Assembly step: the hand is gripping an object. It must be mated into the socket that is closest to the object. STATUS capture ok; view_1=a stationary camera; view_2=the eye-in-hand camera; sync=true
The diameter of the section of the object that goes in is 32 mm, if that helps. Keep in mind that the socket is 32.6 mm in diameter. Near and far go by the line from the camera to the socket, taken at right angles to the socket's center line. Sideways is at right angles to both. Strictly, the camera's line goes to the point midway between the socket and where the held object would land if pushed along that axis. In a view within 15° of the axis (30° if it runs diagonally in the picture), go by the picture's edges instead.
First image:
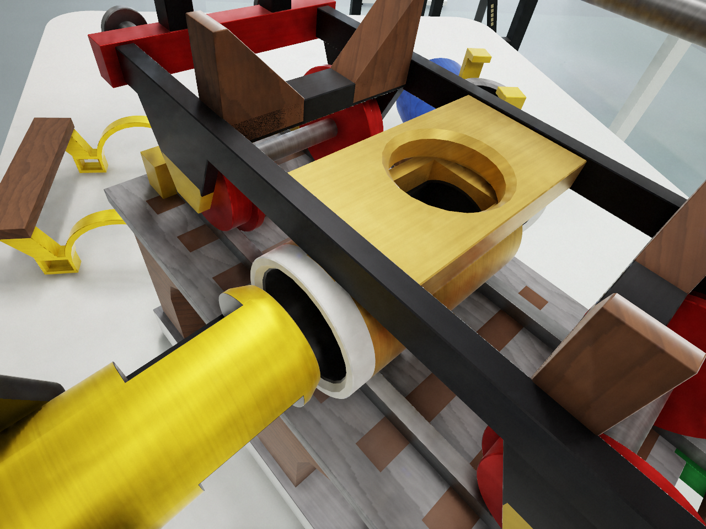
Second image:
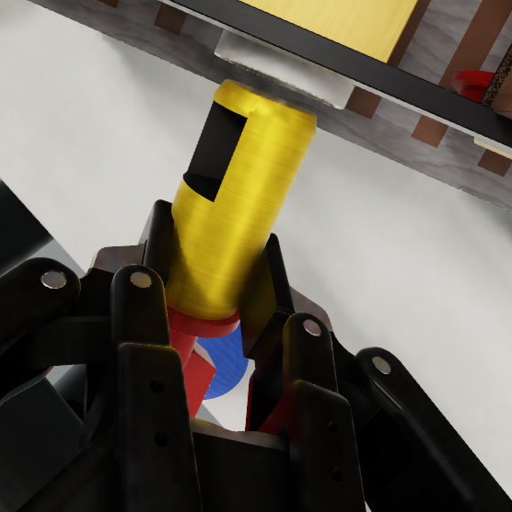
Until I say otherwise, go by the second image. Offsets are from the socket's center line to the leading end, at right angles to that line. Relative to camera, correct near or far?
Far
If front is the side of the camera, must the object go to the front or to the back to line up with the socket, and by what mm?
To the back, 2.5 mm.
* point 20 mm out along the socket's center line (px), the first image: (227, 377)
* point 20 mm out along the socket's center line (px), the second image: (250, 143)
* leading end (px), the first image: (281, 334)
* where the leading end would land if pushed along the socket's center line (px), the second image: (278, 80)
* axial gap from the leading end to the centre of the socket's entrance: 5.0 mm
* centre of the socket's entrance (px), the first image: (298, 329)
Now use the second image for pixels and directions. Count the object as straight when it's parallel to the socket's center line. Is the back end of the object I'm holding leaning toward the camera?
No.
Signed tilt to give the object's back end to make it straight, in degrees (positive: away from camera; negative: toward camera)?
-2°
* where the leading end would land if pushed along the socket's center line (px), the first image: (298, 323)
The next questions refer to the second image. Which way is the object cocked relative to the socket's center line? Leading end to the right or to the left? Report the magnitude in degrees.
left, 2°
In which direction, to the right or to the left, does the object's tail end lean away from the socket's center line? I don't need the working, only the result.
right
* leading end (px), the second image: (271, 96)
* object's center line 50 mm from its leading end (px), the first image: (64, 495)
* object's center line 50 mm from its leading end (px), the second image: (210, 244)
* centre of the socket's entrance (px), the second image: (278, 80)
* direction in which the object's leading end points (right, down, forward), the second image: [0.36, -0.89, -0.27]
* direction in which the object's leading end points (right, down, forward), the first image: [0.71, -0.51, 0.48]
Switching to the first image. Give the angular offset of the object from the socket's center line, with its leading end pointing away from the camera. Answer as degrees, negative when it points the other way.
-1
